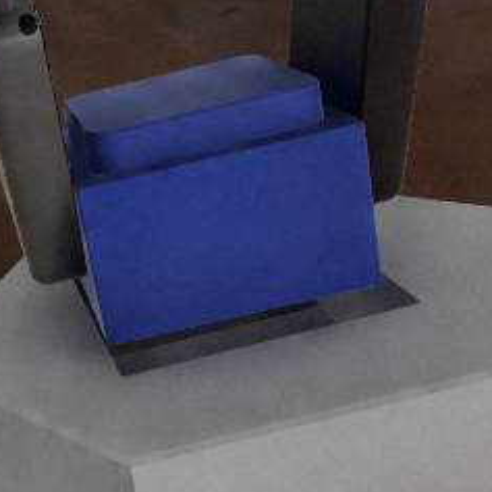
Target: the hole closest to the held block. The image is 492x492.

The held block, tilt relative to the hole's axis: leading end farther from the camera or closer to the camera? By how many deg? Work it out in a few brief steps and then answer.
Leading end at (210,272)
20 mm back along its center line: (184,119)
If it were straight, that would be at (184,120)
The difference has a component of 1.2 px farther from the camera
At about 2.05 px/mm, that's 1.2 / 2.05 = 0.6 mm
Its tail end leans asin(0.6 / 20) = 2° that way, so its leading end points closer to the camera
Answer: closer, 2°
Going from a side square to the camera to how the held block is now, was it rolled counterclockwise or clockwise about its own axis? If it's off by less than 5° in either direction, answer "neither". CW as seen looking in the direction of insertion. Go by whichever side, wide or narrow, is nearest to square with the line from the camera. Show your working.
Across its leading end, its midline runs from (88,300) to (333,243)
Square to the camera, that would run from (87,292) to (339,251)
So it's rolled about 11° counterclockwise
Answer: counterclockwise
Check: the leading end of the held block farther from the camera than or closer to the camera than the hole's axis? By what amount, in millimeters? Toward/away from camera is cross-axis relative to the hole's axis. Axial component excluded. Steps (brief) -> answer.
Leading end at (210,272), hole at (224,286)
Gap along the axis ≈ 1.9 mm
Pushed straight in, it lands at (212,286)
Its miss has a component of 2.6 px farther from the camera
Scale that way ≈ 3.1 px/mm
Offset = 2.6 / 3.1 = 0.8 mm
Answer: farther, 0.8 mm
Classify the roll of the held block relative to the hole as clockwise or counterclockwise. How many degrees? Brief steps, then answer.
Across its leading end, its midline runs from (88,300) to (333,243)
Matched to the hole, that would run from (89,302) to (331,242)
So it's rolled about 2° clockwise
Answer: clockwise, 2°
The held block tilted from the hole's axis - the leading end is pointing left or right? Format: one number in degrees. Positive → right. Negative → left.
0
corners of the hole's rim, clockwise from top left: (70,274), (305,215), (422,302), (121,377)
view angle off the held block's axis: 69°
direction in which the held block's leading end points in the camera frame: [0.23, 0.92, 0.31]
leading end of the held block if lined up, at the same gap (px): (222,273)
